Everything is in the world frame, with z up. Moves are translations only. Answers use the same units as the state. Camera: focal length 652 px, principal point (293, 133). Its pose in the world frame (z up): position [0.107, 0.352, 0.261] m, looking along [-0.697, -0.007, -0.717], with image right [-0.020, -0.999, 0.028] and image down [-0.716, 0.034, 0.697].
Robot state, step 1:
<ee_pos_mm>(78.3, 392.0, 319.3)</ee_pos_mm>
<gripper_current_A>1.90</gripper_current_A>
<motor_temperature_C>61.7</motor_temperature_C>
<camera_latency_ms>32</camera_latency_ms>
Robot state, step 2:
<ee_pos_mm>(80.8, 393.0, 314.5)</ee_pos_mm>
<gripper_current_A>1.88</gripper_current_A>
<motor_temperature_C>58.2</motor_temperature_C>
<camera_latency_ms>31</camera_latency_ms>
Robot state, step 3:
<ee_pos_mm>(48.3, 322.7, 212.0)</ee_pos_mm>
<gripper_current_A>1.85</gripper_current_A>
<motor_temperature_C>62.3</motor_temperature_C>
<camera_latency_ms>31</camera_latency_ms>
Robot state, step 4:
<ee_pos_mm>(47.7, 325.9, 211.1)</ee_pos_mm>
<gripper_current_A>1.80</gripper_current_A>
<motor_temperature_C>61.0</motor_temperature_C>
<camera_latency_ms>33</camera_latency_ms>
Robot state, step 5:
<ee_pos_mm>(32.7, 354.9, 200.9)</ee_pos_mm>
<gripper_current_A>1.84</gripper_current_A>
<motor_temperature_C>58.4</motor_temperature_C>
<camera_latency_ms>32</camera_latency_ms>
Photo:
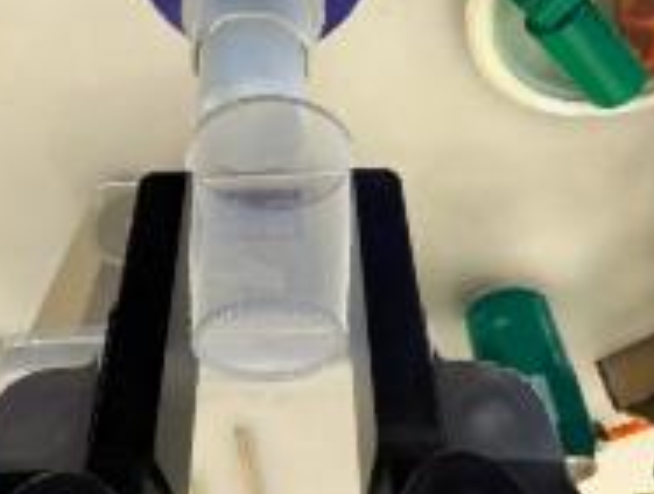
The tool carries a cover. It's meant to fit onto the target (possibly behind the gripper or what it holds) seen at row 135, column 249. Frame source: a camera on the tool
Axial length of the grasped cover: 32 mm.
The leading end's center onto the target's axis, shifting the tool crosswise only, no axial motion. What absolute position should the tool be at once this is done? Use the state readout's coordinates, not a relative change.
(35.6, 358.1, 200.9)
